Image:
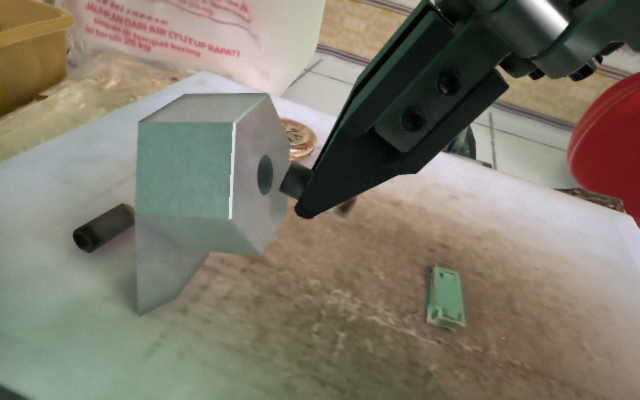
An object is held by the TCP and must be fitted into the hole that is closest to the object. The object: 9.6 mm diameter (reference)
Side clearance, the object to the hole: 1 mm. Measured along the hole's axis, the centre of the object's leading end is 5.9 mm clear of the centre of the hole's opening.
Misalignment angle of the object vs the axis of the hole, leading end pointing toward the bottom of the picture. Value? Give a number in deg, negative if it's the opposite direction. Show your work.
Leading end at [285, 175]
20 mm back along its center line: [348, 206]
If it were straight, that would be at [355, 178]
The difference has a component of 28.7 px toward the bottom of the picture
At about 3.62 px/mm, that's 28.7 / 3.62 = 7.9 mm
Its back end leans asin(7.9 / 20) = 23° that way, so its leading end points toward the top of the picture
So: -23

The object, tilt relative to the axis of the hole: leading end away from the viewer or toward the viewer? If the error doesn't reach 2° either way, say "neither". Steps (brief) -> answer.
If it were straight, the object would be seen about 70° from end-on
It's seen about 91° from end-on
Its back end leans 91 - 70 = 21° away from the viewer, so its leading end points toward the viewer
So: toward
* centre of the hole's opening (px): [265, 175]
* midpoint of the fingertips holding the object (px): [300, 209]
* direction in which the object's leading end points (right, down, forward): [-0.90, -0.43, -0.12]
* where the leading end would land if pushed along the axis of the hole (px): [265, 174]
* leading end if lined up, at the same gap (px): [284, 175]
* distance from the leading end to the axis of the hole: 0.3 mm
